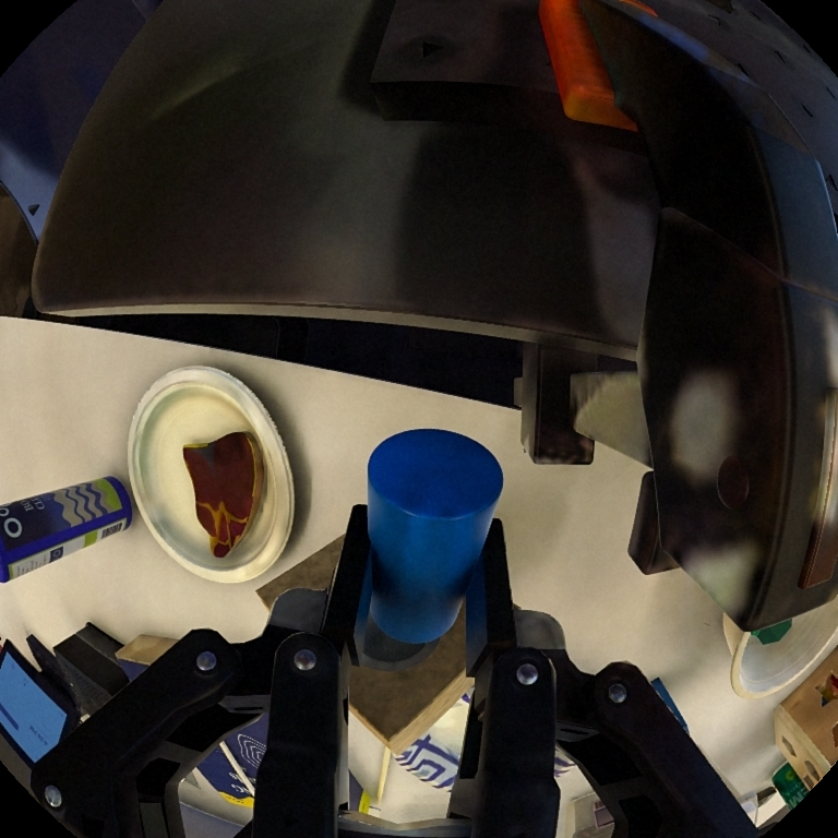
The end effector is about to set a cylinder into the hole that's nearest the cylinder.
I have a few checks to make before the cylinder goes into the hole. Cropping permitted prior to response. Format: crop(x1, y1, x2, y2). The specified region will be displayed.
crop(190, 390, 600, 800)
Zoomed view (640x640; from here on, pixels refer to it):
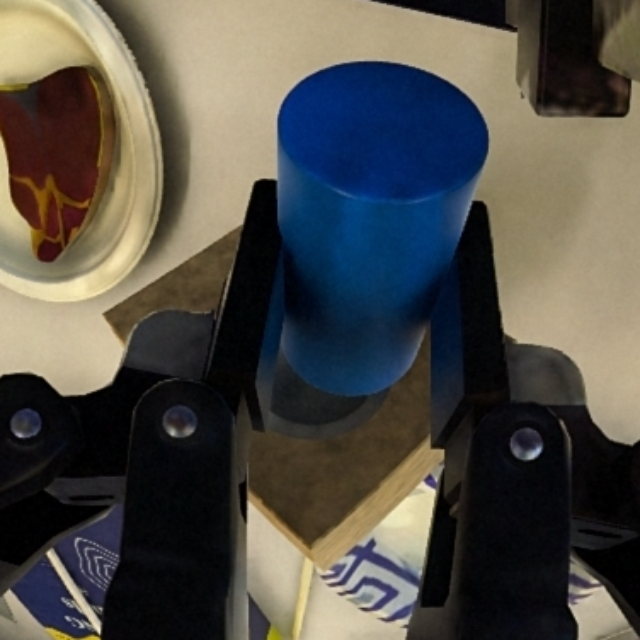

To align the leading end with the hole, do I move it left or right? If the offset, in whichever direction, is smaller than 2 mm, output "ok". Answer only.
left

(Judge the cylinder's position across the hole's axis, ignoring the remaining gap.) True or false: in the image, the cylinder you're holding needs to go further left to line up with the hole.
True

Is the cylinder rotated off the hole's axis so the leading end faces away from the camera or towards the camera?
away

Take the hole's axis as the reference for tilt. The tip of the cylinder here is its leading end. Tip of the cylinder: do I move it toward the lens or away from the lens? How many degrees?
Toward the lens, 2°

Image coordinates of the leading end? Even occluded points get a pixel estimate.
(349, 335)

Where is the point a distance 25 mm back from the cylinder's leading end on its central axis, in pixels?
(360, 269)

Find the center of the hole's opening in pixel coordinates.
(312, 368)

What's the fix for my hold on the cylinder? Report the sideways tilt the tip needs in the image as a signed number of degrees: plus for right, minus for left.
6°

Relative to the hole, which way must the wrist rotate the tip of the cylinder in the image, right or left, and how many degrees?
Right, 6 degrees

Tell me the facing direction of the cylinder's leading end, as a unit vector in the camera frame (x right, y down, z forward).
[-0.08, 0.83, 0.54]

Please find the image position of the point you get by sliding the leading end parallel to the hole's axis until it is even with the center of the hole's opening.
(352, 383)

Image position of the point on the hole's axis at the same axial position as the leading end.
(304, 318)

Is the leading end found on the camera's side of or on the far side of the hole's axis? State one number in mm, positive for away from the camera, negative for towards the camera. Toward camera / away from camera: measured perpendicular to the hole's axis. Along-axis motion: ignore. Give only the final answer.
-5.4

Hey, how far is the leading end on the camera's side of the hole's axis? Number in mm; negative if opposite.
5.4
